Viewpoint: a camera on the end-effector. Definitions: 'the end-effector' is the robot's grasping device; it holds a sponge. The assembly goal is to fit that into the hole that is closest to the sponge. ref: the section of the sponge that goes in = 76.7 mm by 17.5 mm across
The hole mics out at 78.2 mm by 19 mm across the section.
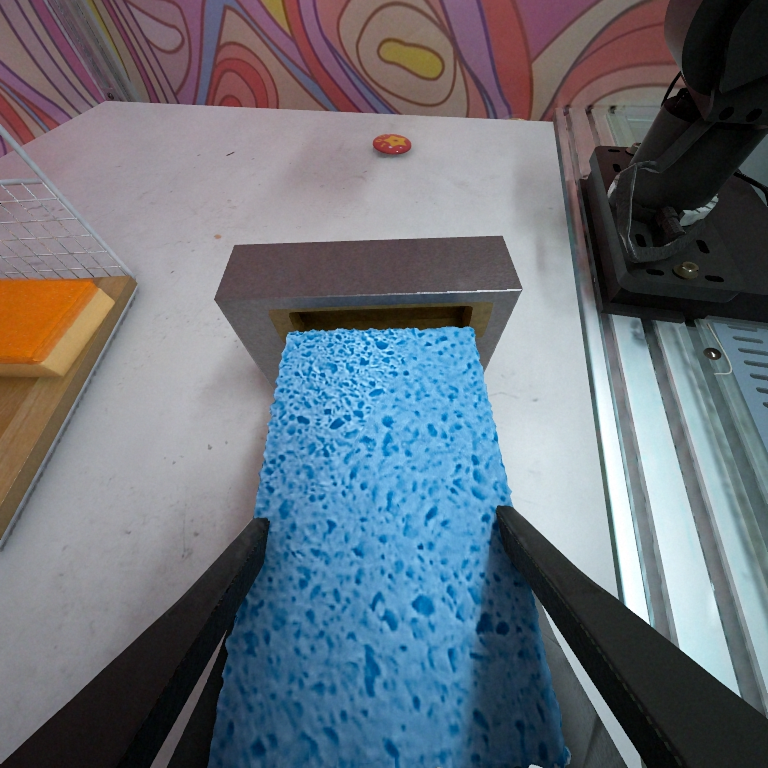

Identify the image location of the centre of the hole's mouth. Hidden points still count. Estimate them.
(381, 324)
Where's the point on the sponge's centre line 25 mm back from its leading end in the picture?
(382, 389)
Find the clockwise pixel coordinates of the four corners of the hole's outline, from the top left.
(287, 311), (475, 305), (465, 335), (298, 341)
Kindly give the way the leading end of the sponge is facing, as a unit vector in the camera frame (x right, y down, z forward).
[-0.02, -0.86, 0.52]
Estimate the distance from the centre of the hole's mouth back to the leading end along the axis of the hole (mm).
8
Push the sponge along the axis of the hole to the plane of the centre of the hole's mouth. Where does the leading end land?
(380, 324)
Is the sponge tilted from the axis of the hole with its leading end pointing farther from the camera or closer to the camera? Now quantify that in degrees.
1° closer
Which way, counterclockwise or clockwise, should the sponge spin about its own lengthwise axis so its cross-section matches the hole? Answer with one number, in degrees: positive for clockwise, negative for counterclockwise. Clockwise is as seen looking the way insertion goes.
-1
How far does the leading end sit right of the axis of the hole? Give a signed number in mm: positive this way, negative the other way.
0
